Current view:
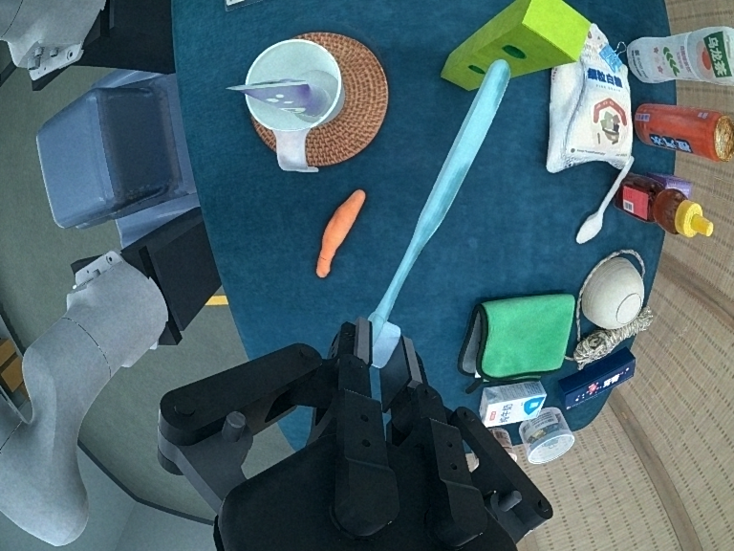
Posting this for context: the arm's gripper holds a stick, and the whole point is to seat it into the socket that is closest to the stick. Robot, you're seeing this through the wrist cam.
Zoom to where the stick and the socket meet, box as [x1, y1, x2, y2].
[440, 20, 570, 150]
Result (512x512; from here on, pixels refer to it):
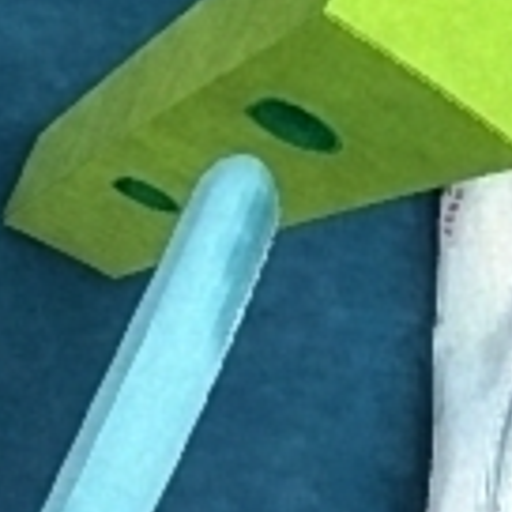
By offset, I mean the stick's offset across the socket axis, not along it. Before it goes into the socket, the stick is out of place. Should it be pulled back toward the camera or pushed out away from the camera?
Pushed out
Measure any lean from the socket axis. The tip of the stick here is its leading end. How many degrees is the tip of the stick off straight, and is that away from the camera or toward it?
22°, away from the camera
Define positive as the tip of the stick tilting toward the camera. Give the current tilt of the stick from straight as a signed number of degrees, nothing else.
-22
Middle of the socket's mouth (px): (291, 124)
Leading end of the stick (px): (249, 170)
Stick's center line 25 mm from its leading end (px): (200, 279)
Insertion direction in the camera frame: [0.37, -0.83, -0.42]
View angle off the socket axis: 67°
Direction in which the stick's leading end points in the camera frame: [0.45, -0.89, -0.05]
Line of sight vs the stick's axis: 48°
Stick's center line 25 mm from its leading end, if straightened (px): (189, 303)
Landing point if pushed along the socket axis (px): (279, 100)
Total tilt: 22°
